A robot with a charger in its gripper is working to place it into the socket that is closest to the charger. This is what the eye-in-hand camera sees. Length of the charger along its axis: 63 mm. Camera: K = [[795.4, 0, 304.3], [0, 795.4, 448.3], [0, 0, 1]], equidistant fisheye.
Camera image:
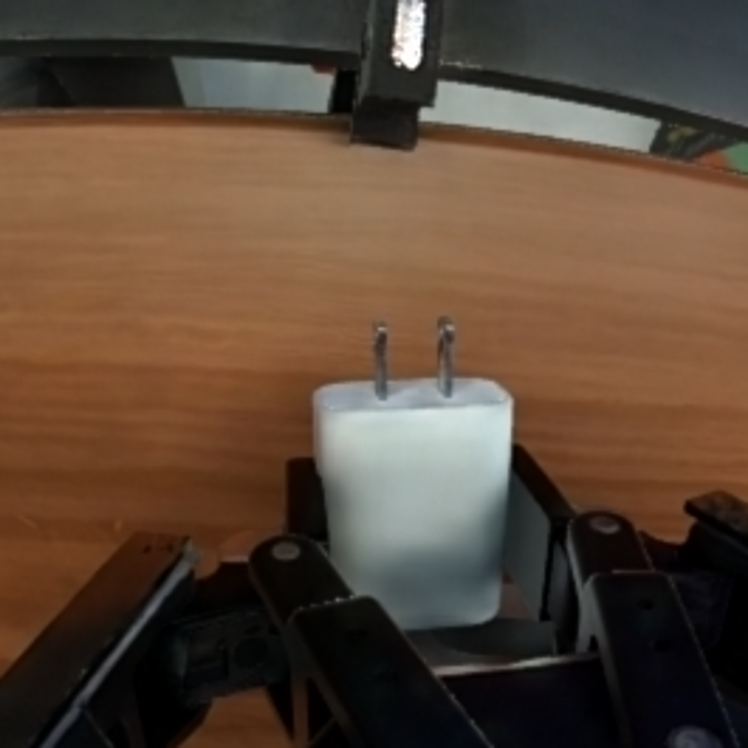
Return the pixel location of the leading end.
x=409, y=603
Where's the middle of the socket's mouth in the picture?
x=515, y=636
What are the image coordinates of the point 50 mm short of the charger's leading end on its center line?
x=411, y=379
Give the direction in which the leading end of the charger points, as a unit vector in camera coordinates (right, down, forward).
[0.04, 0.94, 0.33]
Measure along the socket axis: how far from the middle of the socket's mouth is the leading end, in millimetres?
4 mm
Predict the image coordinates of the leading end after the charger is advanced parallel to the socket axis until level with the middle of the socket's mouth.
x=406, y=621
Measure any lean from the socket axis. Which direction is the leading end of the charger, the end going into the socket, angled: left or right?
right
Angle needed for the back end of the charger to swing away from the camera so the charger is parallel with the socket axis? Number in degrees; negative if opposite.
13
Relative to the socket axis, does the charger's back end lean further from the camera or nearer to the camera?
nearer
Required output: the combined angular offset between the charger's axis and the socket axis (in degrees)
14°
